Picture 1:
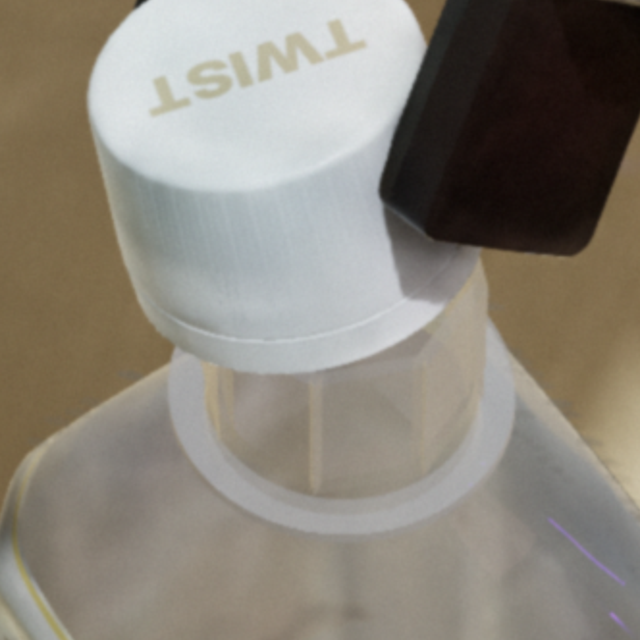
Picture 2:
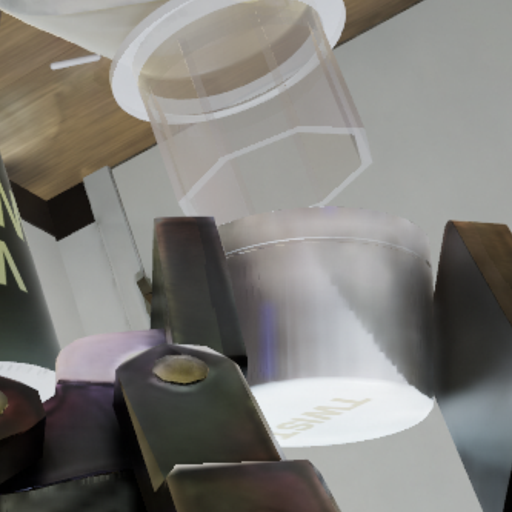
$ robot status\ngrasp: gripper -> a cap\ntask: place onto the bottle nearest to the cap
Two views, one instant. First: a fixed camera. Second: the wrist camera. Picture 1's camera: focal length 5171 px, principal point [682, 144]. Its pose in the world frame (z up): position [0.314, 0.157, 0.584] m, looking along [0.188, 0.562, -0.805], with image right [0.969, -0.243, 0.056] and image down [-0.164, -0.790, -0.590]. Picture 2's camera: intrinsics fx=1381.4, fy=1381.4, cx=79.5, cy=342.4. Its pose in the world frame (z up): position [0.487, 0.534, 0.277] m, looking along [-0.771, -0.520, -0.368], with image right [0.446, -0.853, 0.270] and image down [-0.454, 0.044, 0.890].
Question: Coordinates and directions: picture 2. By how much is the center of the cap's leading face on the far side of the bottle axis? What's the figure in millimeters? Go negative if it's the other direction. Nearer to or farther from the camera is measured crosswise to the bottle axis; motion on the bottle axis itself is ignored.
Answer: 4.8
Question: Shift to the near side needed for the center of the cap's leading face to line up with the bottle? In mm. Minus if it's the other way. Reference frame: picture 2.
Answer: 4.8
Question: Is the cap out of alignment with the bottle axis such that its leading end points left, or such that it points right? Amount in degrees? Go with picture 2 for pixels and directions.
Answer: right, 15 deg
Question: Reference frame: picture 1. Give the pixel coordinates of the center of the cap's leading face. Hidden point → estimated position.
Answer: [308, 241]
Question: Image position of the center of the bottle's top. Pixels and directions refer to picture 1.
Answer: [341, 265]
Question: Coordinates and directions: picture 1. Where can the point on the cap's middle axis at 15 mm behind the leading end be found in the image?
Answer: [272, 121]
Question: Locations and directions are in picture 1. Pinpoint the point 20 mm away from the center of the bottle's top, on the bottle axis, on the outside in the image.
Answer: [342, 134]
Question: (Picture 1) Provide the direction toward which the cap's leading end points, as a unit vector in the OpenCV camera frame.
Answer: [0.16, 0.71, 0.69]
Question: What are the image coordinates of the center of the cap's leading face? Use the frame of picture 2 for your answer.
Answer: [303, 257]
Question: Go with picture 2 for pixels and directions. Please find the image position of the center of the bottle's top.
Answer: [277, 182]
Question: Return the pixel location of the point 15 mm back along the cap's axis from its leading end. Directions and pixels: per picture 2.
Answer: [310, 367]
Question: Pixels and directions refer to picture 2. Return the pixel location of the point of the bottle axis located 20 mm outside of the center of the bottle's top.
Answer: [329, 318]
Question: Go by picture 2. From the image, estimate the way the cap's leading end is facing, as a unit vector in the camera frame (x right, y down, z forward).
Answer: [-0.01, -0.94, 0.33]
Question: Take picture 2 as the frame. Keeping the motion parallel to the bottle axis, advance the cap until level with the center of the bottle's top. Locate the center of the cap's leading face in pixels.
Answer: [280, 197]
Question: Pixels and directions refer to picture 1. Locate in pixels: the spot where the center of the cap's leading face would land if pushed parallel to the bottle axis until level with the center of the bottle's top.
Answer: [308, 300]
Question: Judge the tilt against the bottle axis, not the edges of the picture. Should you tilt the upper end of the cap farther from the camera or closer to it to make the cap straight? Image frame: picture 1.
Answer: closer
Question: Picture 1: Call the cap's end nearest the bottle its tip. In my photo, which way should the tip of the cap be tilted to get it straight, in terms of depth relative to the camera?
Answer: Away from the camera
